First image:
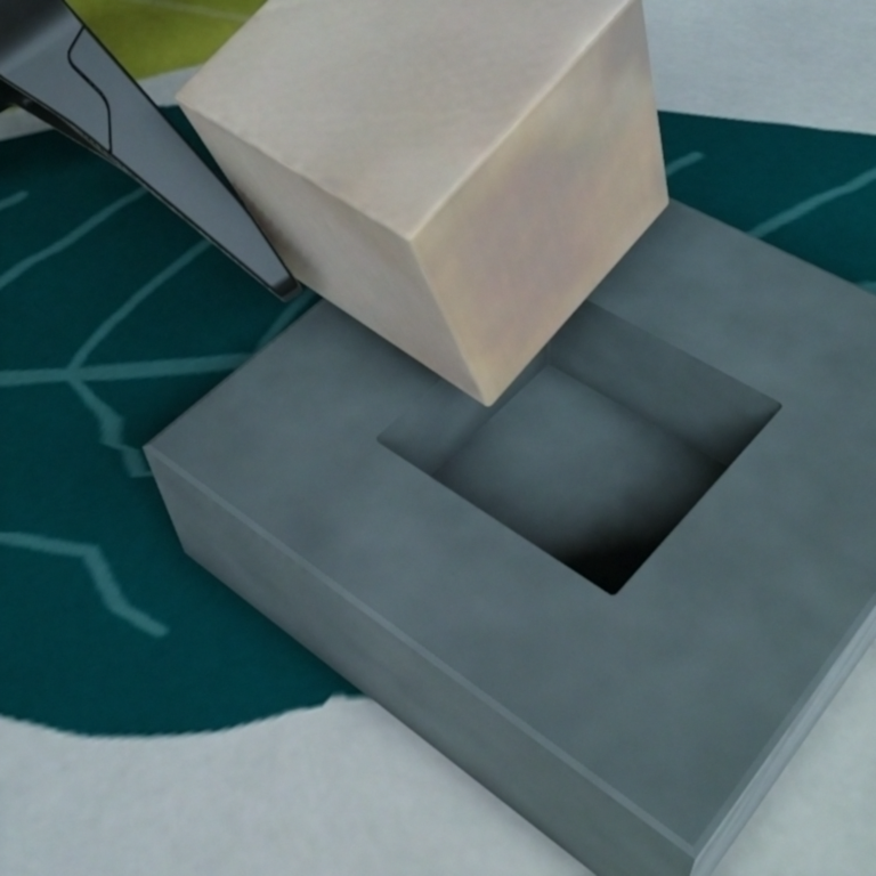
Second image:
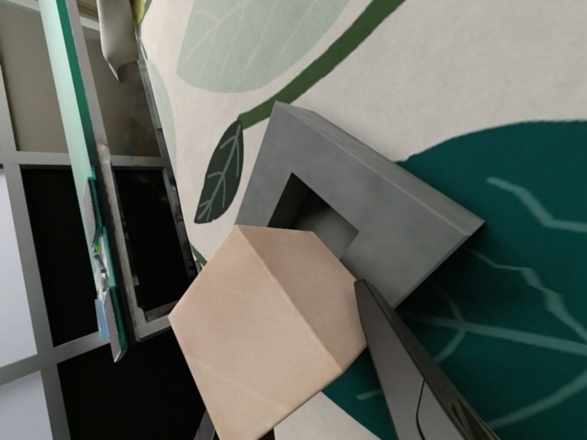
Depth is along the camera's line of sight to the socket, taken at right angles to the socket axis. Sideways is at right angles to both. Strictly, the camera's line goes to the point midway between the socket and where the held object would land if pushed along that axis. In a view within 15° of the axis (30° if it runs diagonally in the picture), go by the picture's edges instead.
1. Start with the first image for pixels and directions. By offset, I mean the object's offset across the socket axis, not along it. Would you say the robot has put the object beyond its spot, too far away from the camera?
Yes
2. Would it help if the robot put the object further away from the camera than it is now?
No
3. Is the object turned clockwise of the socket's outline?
Yes.
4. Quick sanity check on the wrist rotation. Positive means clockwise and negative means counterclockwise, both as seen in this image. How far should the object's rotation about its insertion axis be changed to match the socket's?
-3°
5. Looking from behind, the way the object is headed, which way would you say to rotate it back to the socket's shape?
Counterclockwise.
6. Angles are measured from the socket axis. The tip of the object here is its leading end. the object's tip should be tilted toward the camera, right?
yes
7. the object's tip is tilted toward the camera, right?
no
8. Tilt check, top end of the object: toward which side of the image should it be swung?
Right
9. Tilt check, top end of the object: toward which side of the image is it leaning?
Left
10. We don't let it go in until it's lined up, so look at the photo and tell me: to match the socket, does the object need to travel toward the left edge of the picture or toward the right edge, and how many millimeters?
Toward the right edge, 18.6 mm
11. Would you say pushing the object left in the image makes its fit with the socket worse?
Yes
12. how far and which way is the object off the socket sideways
18.6 mm left
